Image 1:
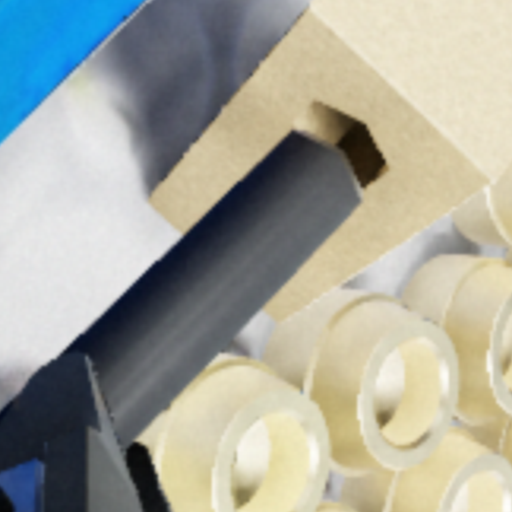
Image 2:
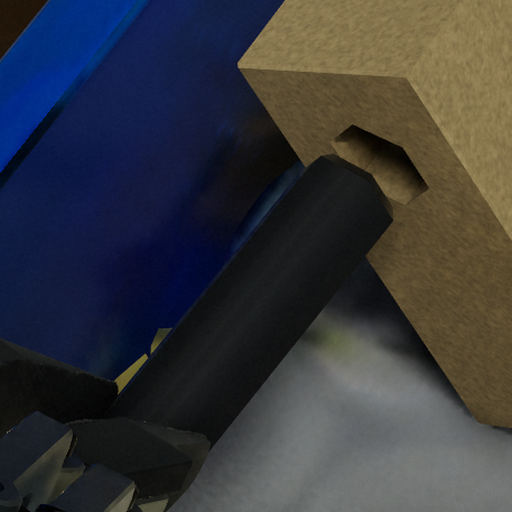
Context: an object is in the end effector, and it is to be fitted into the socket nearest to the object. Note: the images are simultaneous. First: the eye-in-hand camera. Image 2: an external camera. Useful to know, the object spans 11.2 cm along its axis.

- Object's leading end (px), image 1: [323, 167]
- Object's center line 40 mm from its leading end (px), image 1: [146, 346]
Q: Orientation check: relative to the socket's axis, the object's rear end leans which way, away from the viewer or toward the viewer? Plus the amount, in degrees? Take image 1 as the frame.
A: Toward, 1 deg
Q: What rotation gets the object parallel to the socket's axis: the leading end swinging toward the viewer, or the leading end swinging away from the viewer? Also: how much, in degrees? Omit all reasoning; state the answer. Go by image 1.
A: Toward, 1 deg
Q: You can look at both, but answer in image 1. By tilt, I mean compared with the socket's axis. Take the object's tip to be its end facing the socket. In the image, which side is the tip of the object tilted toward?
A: Right
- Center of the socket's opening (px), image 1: [340, 145]
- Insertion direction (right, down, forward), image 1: [0.62, -0.67, 0.41]
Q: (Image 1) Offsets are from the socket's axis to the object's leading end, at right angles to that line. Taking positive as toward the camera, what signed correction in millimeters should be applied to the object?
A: -2 mm
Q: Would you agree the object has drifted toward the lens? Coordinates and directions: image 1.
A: Yes
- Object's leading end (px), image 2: [354, 186]
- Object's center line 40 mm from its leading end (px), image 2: [201, 376]
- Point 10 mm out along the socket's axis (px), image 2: [345, 212]
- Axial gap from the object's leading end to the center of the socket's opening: 6 mm
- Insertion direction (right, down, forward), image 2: [0.53, -0.70, 0.47]
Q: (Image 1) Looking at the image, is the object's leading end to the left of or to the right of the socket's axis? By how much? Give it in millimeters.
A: 0 mm
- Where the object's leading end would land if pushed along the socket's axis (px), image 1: [345, 141]
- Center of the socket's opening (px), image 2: [379, 165]
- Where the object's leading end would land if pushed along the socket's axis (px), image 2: [375, 157]
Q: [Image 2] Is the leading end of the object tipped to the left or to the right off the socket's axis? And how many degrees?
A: Right, 3 deg
